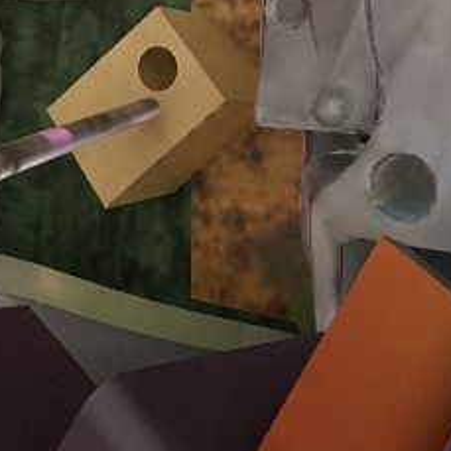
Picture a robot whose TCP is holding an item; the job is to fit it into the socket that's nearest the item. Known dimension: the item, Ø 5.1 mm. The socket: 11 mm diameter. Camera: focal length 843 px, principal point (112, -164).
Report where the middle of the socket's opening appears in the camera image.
(157, 68)
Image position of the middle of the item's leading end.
(151, 107)
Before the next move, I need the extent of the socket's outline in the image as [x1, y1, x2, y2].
[138, 46, 177, 91]
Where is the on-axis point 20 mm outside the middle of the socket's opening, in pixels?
(120, 66)
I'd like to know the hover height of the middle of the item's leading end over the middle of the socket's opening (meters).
0.002 m
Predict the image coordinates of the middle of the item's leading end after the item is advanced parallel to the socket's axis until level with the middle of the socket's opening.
(155, 107)
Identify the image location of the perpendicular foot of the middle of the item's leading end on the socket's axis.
(153, 68)
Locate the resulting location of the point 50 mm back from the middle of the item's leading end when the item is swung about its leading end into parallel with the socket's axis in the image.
(41, 111)
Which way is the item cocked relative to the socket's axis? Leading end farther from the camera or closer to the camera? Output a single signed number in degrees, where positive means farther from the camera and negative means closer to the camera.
8
